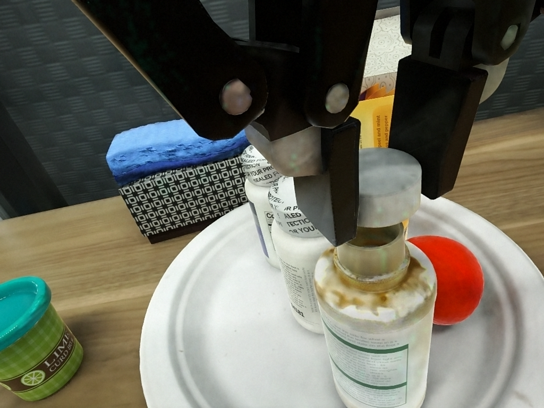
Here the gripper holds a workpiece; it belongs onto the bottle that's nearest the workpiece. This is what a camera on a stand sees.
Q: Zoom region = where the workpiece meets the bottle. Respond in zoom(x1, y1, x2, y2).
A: zoom(310, 150, 440, 280)
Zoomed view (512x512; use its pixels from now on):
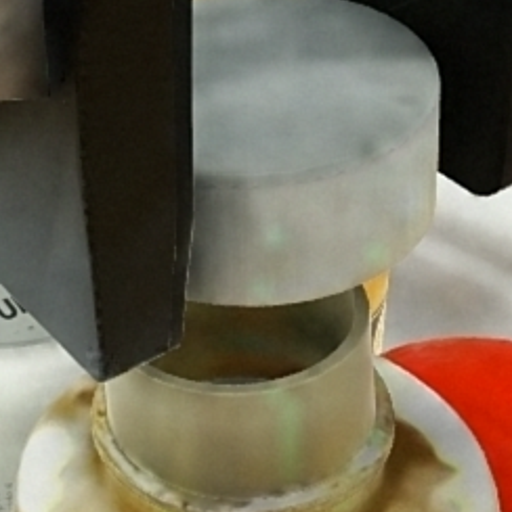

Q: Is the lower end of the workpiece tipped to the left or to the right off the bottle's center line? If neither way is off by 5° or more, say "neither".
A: neither

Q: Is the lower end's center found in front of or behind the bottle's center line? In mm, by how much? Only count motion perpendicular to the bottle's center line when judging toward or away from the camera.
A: behind, 0.7 mm

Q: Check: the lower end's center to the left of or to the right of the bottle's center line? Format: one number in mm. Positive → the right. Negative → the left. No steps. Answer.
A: 1.5

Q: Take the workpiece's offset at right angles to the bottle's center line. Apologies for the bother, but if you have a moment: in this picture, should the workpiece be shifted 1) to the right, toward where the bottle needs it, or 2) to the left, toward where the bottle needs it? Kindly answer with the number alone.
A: 2

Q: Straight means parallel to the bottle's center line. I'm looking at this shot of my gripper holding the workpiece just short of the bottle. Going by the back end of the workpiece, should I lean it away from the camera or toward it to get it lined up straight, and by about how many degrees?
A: Away from the camera, 2°
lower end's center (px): [245, 196]
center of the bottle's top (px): [231, 304]
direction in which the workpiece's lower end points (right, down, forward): [0.19, 0.80, 0.57]
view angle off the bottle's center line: 51°
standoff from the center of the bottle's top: 10.3 mm
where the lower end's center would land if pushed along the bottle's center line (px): [250, 298]
